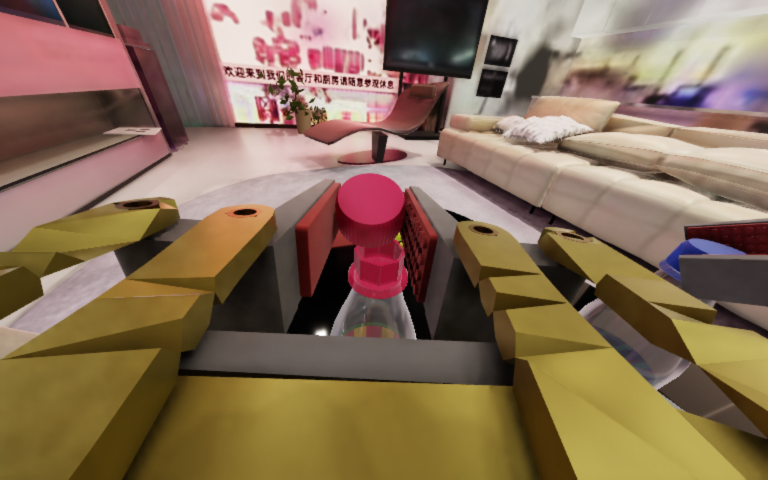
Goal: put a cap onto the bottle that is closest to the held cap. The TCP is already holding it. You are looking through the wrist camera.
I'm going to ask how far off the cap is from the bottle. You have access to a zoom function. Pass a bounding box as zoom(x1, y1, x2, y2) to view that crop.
zoom(270, 160, 410, 300)
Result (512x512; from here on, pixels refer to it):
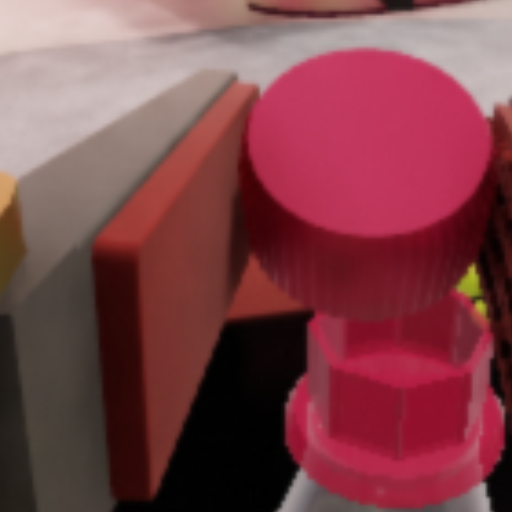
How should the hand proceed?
Swing the cap's tail end 26° away from the camera, pivoting on its bottom. Shift the cap 5.5 mm right and 4.9 mm towards the camera. Then guide it straight on.
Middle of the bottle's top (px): (402, 326)
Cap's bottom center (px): (366, 217)
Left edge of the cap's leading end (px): (247, 209)
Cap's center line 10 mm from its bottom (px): (368, 169)
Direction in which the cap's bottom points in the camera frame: [-0.08, 0.50, 0.86]
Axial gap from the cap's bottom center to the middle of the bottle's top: 13.6 mm
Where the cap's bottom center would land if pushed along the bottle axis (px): (362, 303)
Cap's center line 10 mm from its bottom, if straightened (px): (368, 145)
